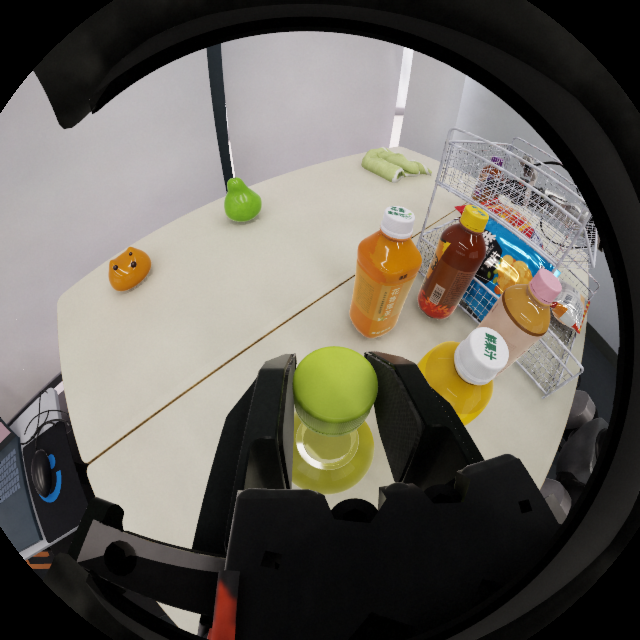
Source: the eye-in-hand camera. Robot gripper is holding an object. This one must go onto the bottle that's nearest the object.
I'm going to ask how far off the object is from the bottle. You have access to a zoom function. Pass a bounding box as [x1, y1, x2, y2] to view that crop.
[260, 350, 420, 510]
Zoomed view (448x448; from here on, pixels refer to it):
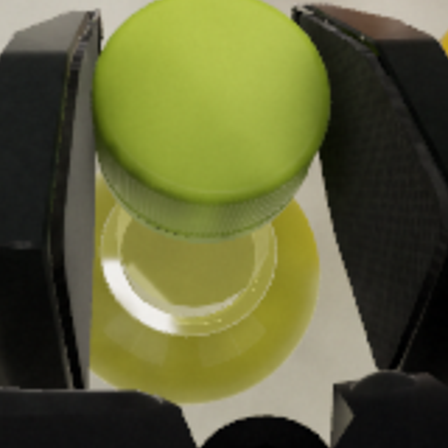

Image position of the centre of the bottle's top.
(193, 232)

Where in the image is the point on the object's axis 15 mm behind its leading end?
(210, 96)

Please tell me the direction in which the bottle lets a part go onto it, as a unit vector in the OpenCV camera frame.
[-0.01, 0.59, 0.81]

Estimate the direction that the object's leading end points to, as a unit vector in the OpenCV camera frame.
[-0.02, 0.64, 0.77]

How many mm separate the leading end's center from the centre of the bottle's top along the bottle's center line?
Can't tell exactly when looking along the axis: probably 16 to 29 mm. A look from the side would help.

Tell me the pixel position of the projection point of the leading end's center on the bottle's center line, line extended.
(199, 206)

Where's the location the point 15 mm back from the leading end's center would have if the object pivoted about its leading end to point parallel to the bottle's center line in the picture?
(209, 103)

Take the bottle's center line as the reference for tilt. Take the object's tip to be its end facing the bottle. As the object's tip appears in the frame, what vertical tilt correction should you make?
Tip tilted up

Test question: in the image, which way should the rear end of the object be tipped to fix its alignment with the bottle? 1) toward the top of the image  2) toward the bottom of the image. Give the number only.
2

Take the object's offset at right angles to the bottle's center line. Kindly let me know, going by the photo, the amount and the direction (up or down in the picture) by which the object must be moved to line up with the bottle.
Down, 9 mm

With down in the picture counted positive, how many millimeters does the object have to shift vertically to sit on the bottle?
9 mm
